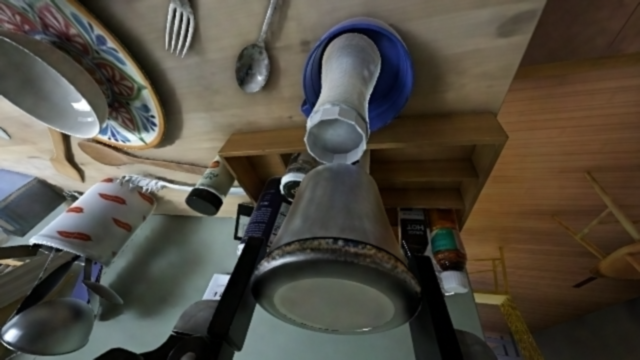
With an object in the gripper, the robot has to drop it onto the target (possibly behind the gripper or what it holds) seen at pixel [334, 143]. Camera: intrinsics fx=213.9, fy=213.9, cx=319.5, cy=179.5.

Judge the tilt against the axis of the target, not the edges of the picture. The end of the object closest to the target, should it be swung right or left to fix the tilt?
It should be swung right.
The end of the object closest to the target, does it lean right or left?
It leans left.
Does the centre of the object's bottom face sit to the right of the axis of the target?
Yes
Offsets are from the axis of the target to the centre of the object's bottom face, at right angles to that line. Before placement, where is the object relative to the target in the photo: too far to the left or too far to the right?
It's too far to the right.
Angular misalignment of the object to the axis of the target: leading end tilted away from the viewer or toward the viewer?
Away
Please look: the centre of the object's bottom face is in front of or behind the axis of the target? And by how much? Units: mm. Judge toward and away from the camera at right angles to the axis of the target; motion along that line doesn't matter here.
6.9 mm behind
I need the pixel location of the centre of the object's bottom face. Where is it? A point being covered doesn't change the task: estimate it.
(337, 195)
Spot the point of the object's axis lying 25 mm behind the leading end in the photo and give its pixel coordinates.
(336, 228)
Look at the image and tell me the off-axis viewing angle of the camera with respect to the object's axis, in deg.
42
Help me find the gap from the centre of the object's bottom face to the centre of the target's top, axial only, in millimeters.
39.7
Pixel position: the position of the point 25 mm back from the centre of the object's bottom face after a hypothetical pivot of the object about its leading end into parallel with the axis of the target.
(332, 232)
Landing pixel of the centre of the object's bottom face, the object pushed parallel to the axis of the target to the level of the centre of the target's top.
(344, 152)
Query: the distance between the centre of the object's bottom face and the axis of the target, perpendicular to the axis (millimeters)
10.6
